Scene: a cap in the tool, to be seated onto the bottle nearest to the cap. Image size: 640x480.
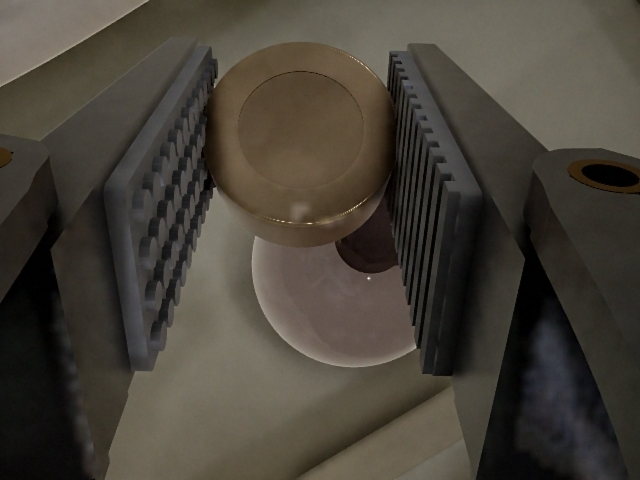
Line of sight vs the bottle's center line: 13 degrees
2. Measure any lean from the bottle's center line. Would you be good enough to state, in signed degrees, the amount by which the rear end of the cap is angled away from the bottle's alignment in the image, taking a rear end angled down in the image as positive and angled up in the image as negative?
-4°
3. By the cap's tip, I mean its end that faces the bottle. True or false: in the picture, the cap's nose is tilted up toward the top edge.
False
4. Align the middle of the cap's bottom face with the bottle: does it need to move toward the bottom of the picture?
No
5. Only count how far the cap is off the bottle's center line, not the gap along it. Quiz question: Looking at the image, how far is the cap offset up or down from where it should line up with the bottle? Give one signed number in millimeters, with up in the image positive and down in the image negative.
-2 mm
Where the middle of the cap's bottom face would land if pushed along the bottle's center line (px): [302, 227]
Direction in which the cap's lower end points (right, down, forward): [-0.02, 0.24, 0.97]
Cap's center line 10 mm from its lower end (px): [301, 140]
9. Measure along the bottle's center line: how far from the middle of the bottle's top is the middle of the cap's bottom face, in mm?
Can't tell exactly from nearly end-on: roughly 46 to 63 mm. A look from the side would settle it.
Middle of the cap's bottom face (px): [301, 164]
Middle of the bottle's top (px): [381, 219]
